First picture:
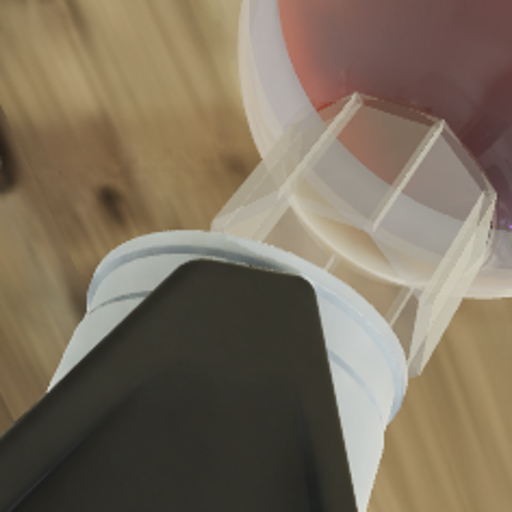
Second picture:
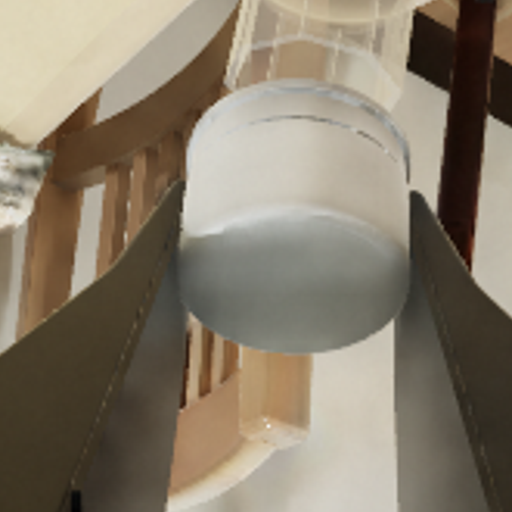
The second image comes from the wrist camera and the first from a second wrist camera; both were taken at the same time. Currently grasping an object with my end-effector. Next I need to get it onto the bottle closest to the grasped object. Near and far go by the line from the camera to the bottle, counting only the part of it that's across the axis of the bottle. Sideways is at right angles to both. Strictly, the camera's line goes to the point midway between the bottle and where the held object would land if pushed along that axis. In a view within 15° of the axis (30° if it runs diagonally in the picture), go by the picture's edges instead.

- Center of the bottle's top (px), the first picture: (313, 297)
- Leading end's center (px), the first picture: (247, 336)
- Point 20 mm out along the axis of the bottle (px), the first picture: (223, 424)
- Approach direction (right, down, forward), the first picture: [0.46, -0.51, 0.72]
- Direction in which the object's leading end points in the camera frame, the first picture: [0.32, -0.73, 0.61]
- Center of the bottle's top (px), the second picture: (312, 89)
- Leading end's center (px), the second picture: (298, 161)
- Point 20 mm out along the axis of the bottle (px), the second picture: (290, 211)
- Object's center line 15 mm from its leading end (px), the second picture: (295, 241)
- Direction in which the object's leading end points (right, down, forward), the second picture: [0.05, -0.74, 0.67]
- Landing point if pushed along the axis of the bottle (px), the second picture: (309, 101)
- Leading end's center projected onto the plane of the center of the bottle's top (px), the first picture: (292, 275)

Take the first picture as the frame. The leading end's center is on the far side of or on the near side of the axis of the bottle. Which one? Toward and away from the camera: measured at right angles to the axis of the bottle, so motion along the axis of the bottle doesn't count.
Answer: Near side

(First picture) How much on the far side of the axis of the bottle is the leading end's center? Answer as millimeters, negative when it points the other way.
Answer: -0.8

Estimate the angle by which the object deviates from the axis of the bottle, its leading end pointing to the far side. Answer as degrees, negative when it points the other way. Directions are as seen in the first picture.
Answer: -9

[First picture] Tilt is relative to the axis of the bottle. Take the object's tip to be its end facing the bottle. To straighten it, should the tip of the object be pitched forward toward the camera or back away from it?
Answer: The tip should be pitched back away from the camera.

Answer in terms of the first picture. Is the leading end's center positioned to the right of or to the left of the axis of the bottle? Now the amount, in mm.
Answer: 3.1 mm left

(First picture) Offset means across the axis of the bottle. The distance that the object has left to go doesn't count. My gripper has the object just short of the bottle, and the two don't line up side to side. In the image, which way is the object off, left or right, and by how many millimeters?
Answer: Left, 3.1 mm

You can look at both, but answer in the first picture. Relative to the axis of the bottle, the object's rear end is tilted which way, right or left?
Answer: Right

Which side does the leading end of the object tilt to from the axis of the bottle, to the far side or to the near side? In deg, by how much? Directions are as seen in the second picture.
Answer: 15° to the far side

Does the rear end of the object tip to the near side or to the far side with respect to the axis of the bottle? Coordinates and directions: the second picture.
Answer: Near side
